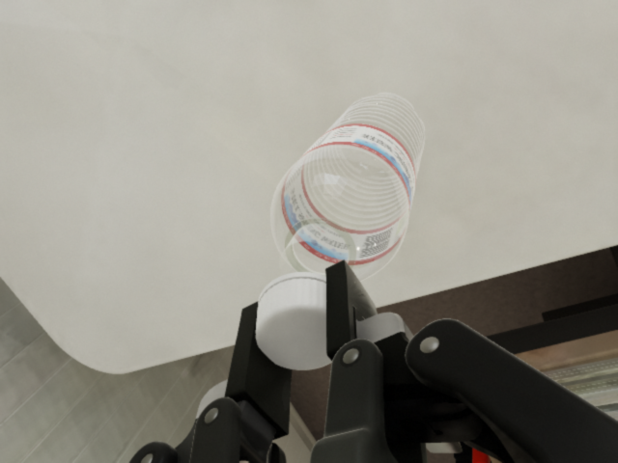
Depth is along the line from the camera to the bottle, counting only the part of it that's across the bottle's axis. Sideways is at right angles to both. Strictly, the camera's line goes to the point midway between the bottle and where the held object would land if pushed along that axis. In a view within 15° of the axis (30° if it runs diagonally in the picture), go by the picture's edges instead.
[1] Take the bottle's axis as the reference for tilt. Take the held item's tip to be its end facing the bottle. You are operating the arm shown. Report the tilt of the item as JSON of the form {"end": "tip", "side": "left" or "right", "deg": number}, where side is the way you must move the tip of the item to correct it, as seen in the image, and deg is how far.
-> {"end": "tip", "side": "right", "deg": 18}
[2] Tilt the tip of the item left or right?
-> Right
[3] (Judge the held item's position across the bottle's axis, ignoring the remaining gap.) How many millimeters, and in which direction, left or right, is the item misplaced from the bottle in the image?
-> 3.5 mm, right
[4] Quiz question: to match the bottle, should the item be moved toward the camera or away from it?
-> Away from it
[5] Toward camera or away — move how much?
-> 4.8 mm away from the camera.
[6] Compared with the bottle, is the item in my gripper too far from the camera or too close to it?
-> It's too close to the camera.
